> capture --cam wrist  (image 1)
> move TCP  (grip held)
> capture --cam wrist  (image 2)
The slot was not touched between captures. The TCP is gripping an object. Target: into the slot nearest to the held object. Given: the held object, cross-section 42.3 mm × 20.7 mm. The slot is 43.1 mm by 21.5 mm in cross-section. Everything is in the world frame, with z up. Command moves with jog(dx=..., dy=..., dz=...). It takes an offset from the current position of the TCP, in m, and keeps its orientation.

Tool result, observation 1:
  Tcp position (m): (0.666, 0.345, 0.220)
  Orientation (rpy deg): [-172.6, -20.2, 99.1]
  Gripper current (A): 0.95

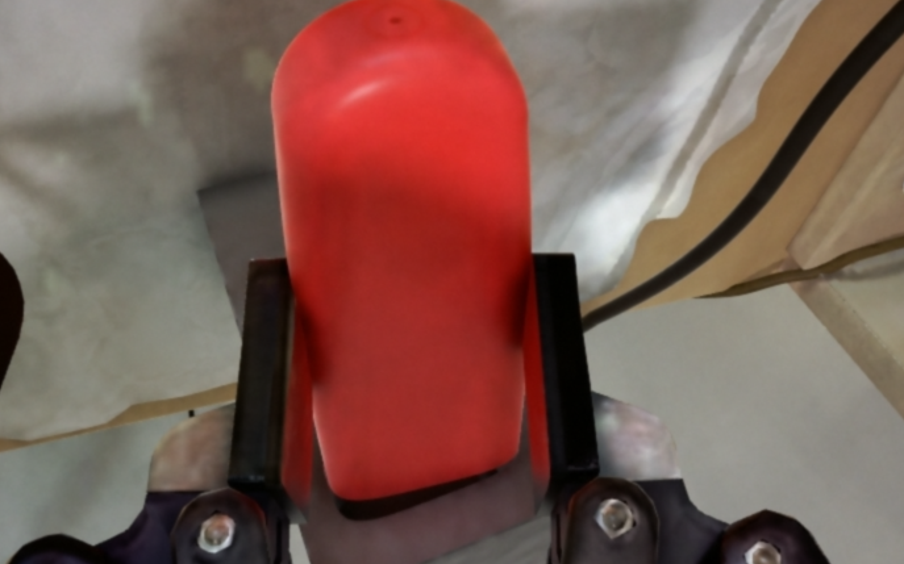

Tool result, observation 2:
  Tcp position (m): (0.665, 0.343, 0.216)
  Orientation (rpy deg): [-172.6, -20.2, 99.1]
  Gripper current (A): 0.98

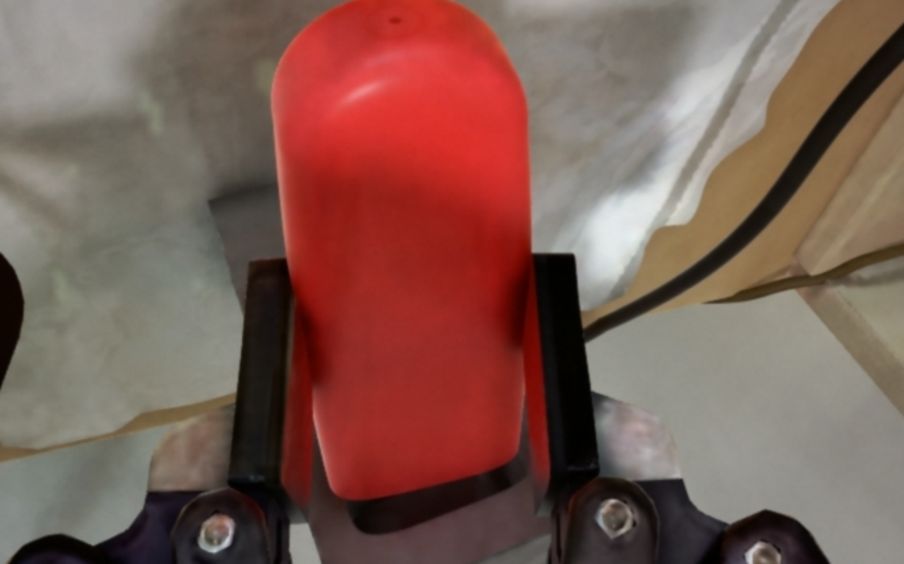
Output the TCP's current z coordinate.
0.216 m

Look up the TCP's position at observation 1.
(0.666, 0.345, 0.220)
